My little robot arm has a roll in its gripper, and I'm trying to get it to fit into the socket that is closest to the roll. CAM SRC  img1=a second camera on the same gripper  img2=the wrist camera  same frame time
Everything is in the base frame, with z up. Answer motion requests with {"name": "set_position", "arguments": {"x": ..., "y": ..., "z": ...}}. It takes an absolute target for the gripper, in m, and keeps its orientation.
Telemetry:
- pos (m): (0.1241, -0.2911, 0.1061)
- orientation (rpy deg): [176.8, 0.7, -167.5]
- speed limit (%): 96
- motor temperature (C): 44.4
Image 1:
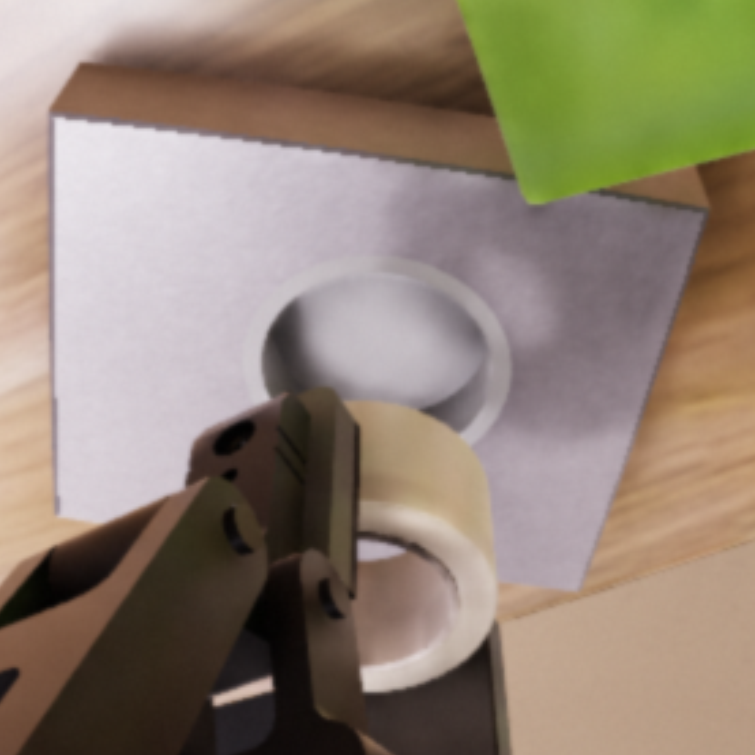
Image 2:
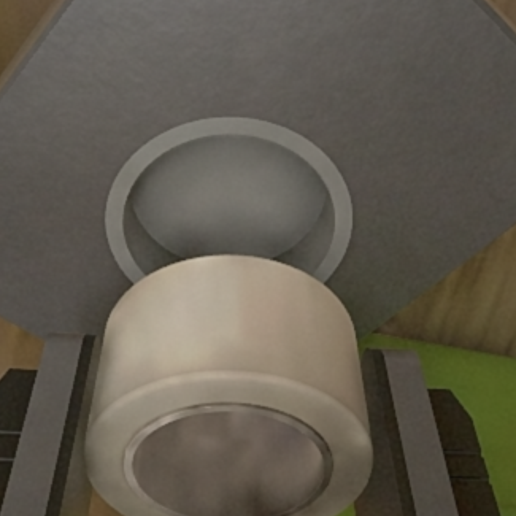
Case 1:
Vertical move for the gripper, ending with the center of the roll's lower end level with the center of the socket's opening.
{"name": "set_position", "arguments": {"x": 0.1241, "y": -0.2911, "z": 0.0727}}
